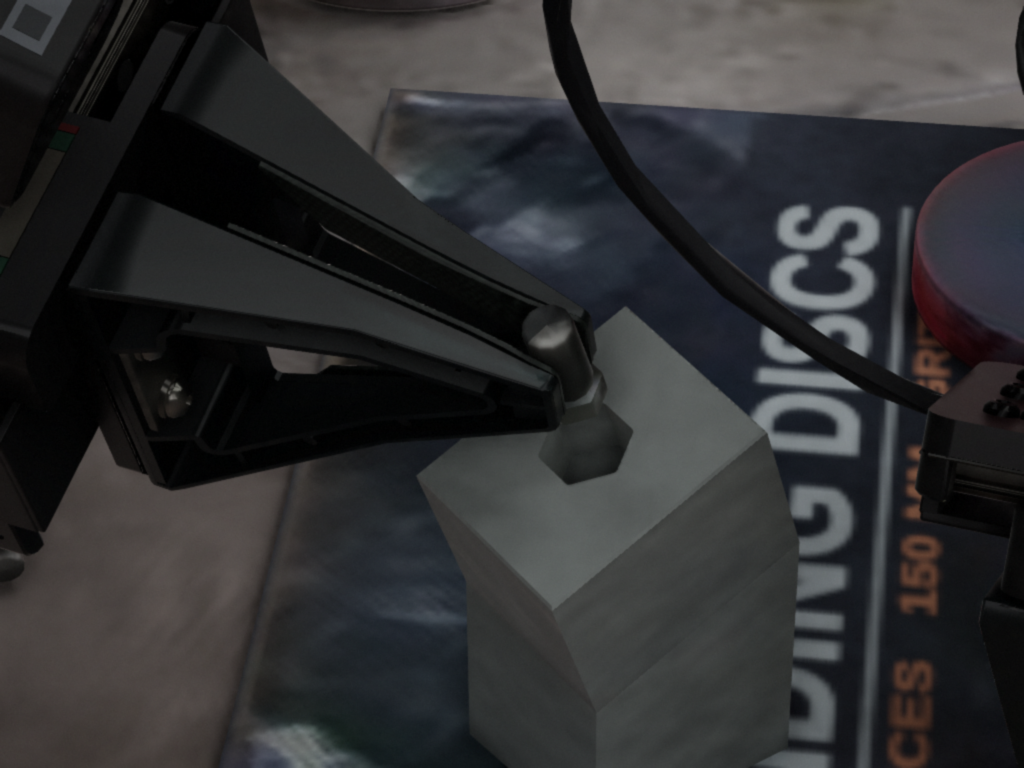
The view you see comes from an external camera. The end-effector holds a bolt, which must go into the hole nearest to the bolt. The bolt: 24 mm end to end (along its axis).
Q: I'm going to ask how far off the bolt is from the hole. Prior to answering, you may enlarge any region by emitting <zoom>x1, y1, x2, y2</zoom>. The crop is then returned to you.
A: <zoom>460, 320, 700, 560</zoom>
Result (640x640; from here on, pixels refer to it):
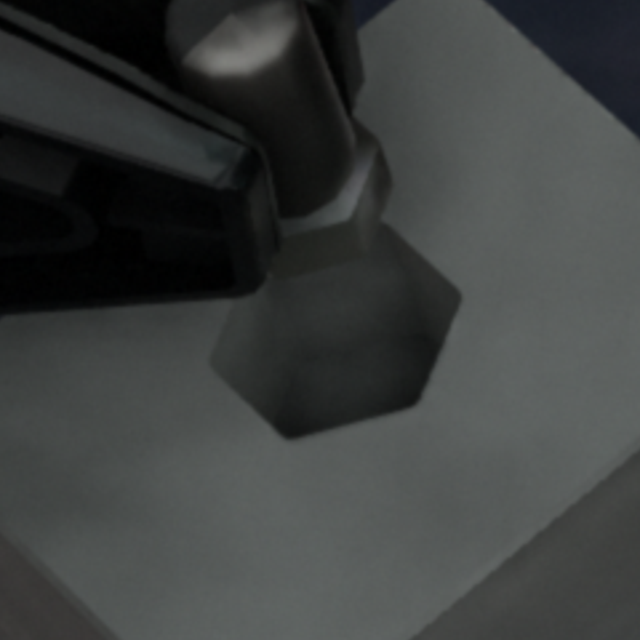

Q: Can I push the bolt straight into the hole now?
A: Yes. It's lined up and straight, so push it straight in.

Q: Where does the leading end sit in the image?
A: (310, 213)

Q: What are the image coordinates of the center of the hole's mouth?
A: (335, 329)

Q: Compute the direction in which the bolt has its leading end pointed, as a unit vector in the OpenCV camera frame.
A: [0.24, 0.52, 0.82]

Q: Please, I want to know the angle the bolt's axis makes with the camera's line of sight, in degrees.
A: 34

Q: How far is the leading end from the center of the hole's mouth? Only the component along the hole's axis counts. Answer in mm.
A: 15 mm

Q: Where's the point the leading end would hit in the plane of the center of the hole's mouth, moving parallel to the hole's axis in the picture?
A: (356, 333)

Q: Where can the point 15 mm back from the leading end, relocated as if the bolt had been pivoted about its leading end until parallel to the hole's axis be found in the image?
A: (262, 87)

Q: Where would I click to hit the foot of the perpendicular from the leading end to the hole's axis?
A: (289, 209)
